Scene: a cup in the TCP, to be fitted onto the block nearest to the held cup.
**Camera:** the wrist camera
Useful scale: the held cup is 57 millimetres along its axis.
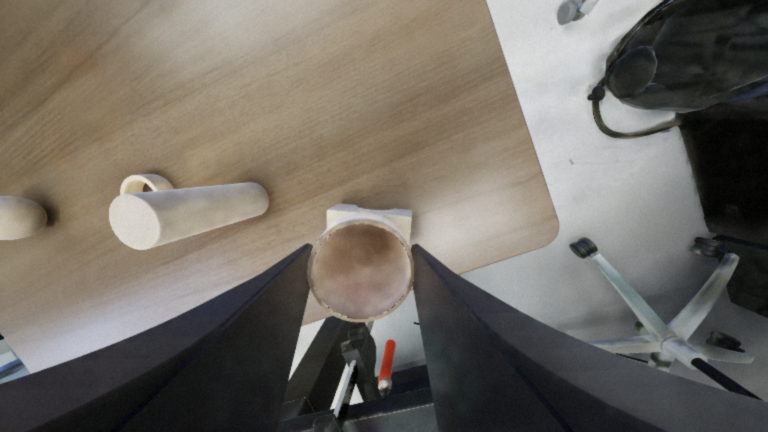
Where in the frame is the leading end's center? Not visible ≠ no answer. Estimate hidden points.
(365, 241)

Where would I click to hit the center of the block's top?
(367, 233)

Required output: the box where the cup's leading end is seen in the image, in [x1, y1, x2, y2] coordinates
[334, 211, 395, 270]

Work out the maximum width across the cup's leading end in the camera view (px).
61

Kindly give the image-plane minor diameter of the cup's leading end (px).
59

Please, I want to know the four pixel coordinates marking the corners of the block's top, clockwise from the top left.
(326, 209), (412, 217), (408, 257), (325, 248)

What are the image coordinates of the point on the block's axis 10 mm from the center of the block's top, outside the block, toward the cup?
(364, 237)

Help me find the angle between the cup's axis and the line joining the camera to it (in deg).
13

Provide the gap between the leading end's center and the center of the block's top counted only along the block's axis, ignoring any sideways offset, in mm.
10

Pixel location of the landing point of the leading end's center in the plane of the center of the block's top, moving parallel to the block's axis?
(368, 237)

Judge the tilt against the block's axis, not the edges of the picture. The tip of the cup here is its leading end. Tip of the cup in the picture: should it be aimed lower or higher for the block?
higher

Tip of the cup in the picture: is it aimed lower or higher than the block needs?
lower

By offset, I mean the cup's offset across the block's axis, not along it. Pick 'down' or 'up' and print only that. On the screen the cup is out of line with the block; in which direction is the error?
down

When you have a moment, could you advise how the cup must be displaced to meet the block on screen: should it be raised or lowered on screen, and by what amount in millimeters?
Raised, 3 mm
